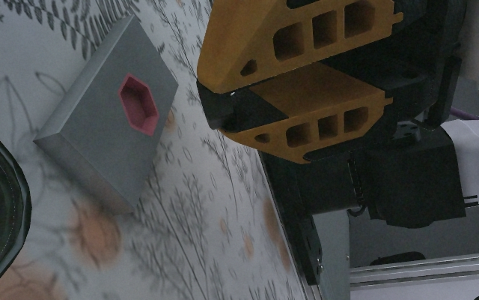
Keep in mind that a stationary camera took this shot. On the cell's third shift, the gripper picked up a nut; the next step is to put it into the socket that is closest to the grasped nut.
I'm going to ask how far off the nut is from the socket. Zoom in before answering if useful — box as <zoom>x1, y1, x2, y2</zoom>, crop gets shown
<zoom>10, 0, 260, 250</zoom>
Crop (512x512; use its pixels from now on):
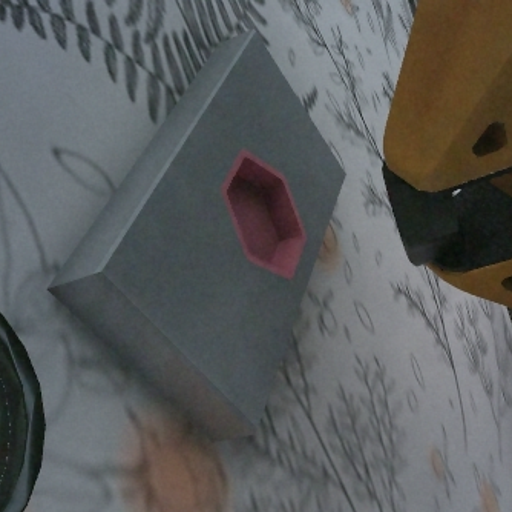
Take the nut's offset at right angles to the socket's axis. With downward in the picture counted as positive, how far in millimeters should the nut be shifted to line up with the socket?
-7.2 mm
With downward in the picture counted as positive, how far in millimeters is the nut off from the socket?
+7.2 mm
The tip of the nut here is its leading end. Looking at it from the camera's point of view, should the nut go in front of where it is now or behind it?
behind
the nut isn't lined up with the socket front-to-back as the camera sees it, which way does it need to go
back, away from the camera
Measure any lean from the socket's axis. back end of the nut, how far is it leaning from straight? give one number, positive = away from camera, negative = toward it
+21°
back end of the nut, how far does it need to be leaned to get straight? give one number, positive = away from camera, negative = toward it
-21°
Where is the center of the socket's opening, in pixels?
[267, 215]
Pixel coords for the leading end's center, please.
[395, 215]
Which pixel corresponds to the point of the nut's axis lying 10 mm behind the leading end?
[449, 199]
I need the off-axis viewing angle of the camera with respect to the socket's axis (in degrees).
58
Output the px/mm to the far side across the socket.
2.6
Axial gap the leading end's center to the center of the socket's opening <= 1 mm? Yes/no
No
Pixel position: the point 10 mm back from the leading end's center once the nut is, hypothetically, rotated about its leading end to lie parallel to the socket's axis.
[446, 199]
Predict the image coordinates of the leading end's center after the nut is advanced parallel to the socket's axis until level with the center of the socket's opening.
[242, 261]
